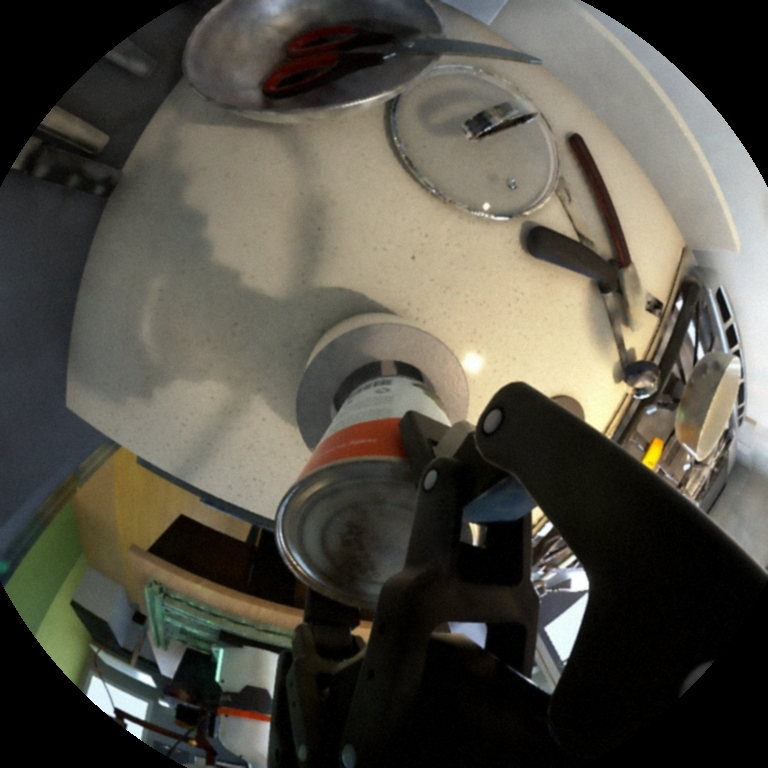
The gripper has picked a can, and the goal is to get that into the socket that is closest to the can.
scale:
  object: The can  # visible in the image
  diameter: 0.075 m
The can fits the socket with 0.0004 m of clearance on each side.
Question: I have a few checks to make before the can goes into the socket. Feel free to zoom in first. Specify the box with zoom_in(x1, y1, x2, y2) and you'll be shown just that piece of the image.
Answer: zoom_in(200, 340, 530, 670)
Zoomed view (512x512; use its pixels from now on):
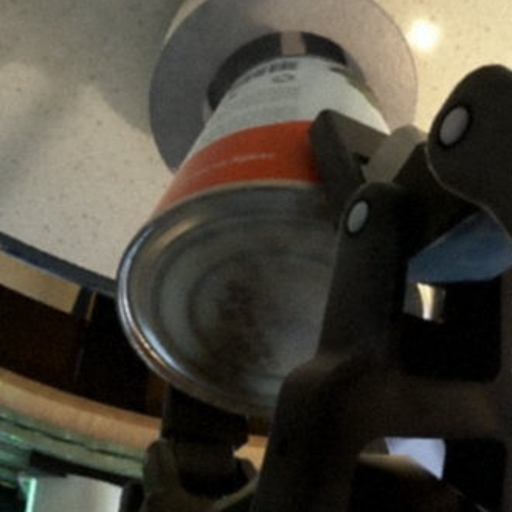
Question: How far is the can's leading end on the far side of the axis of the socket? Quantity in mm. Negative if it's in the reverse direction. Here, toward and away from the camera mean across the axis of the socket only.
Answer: 7.3
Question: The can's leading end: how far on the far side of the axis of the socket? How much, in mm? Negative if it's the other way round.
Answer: 7.3
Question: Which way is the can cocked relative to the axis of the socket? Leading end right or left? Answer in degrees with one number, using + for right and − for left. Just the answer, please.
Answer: 9
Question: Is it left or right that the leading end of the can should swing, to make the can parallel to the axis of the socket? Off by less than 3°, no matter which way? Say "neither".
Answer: Left
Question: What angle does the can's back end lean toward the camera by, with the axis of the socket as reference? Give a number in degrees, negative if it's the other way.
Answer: 9
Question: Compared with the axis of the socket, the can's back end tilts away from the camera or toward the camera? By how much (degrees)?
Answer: Toward, 9°
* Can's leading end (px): (299, 139)
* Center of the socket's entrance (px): (288, 113)
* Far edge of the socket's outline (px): (312, 178)
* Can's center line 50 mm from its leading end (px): (294, 196)
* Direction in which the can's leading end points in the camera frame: [0.06, -0.24, 0.97]
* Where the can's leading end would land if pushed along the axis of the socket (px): (294, 126)
